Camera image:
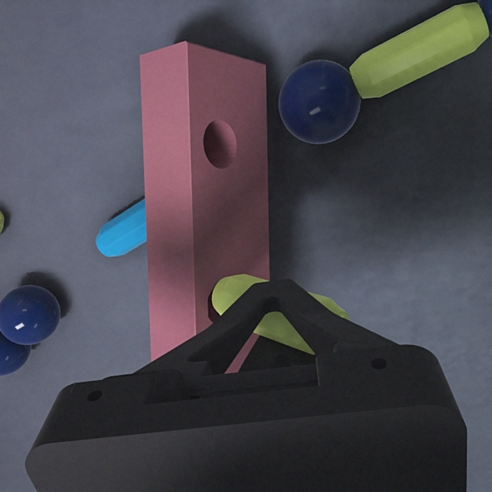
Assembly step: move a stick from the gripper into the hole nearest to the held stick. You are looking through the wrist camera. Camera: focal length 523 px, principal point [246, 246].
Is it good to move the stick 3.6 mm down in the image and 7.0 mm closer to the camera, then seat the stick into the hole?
No. That move goes the wrong way. Tilt the stick's tail end 8° up in the image, pivoting on its leading end. Move the stick 3.6 mm down in the image and 7.0 mm farther from the camera. Then guide it straight in.
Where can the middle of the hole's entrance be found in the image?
[224, 303]
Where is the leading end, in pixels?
[224, 294]
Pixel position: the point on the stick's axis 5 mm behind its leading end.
[233, 297]
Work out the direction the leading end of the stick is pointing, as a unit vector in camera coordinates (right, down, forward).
[-0.75, -0.18, 0.64]
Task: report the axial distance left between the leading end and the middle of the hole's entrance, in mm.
5.4 mm
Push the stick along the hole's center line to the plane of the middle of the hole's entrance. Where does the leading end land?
[213, 292]
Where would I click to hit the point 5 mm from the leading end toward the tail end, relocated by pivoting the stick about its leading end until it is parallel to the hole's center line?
[233, 295]
